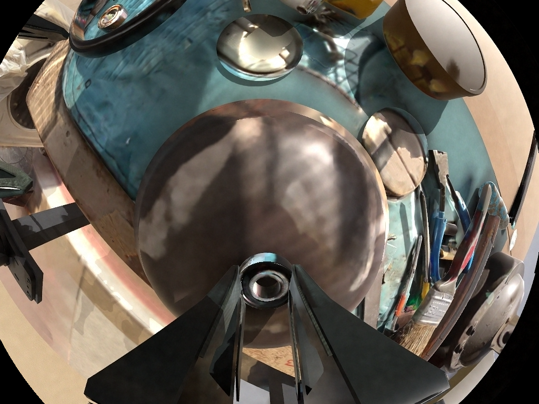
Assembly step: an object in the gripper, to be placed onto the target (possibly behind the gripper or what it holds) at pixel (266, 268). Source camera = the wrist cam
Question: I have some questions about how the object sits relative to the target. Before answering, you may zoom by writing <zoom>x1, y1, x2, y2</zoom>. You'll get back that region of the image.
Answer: <zoom>150, 134, 420, 404</zoom>
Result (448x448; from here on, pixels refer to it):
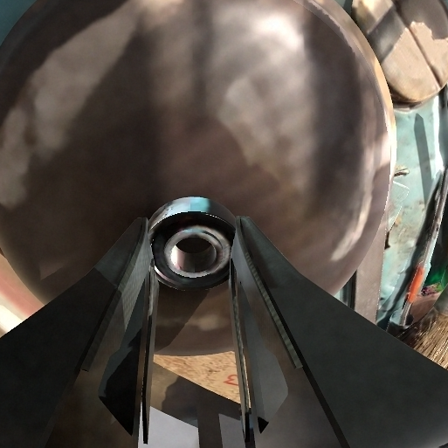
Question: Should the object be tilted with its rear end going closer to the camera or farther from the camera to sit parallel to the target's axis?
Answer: Closer
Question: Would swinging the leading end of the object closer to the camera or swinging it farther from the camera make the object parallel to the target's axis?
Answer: Farther
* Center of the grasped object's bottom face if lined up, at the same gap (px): (194, 233)
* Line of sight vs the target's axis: 28 deg
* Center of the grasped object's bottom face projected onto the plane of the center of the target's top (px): (192, 227)
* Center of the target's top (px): (193, 223)
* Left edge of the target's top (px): (74, 229)
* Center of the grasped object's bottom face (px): (192, 237)
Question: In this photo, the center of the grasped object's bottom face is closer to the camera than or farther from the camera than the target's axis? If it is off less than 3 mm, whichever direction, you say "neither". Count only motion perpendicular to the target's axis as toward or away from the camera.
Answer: neither
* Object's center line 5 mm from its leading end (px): (193, 247)
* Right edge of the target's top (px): (312, 209)
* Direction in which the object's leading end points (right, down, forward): [-0.03, -0.23, 0.97]
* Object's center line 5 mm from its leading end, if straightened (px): (193, 246)
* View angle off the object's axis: 34 deg
